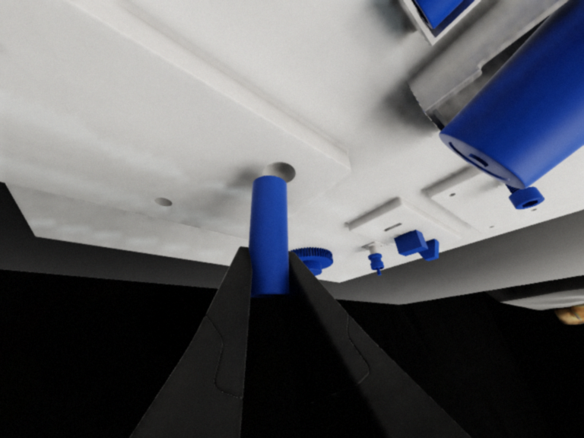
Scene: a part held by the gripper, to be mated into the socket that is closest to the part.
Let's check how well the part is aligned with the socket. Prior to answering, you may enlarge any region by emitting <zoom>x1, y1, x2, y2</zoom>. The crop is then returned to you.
<zoom>100, 70, 370, 340</zoom>
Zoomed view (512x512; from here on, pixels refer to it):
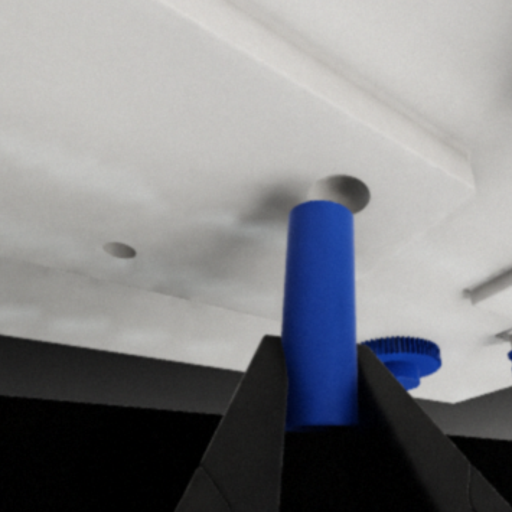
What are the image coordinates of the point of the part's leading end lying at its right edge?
x=354, y=218
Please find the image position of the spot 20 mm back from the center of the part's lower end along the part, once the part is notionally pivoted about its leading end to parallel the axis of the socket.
x=321, y=289
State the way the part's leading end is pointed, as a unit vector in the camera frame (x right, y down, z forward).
[-0.03, -0.91, 0.42]
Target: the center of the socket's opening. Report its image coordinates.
x=339, y=197
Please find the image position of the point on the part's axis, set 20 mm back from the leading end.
x=320, y=292
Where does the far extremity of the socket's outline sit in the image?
x=338, y=217
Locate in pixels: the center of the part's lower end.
x=321, y=218
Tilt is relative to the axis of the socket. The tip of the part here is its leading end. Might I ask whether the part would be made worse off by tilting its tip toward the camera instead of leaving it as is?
Yes
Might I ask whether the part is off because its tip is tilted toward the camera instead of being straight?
Yes
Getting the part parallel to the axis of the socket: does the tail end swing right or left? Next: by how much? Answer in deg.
1 degree right
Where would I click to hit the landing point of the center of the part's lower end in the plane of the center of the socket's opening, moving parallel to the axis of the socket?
x=321, y=182
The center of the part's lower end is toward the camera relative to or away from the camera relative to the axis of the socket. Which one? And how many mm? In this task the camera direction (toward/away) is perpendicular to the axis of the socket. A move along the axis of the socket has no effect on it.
5.9 mm toward
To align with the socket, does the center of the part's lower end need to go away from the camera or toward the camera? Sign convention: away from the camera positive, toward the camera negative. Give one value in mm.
5.9
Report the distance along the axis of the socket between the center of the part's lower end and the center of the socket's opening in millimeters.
12.0 mm
